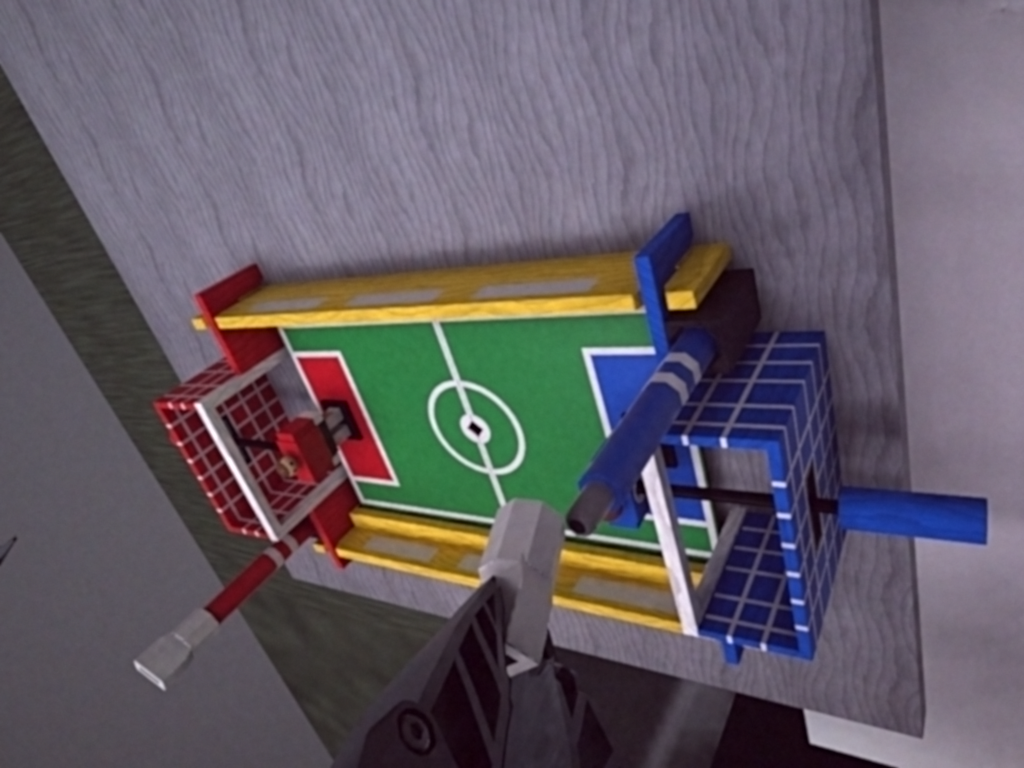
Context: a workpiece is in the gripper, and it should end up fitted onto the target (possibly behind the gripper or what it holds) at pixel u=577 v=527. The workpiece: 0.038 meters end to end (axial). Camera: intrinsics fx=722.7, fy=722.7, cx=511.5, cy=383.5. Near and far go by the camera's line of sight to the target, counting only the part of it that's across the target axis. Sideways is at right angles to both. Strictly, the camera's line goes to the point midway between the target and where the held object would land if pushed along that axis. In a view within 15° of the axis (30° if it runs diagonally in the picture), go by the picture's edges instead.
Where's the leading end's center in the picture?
[532, 521]
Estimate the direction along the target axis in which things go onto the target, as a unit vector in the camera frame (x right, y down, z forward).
[0.50, -0.52, 0.70]
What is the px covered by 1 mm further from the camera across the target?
2.6
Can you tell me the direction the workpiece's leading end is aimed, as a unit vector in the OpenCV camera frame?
[0.23, -0.63, 0.74]
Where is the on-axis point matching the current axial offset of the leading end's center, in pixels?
[567, 542]
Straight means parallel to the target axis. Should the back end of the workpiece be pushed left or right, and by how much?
Left, 16°
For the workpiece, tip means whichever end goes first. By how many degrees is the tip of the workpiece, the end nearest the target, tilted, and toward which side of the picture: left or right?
16° to the left
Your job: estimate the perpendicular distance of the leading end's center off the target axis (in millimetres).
10 mm
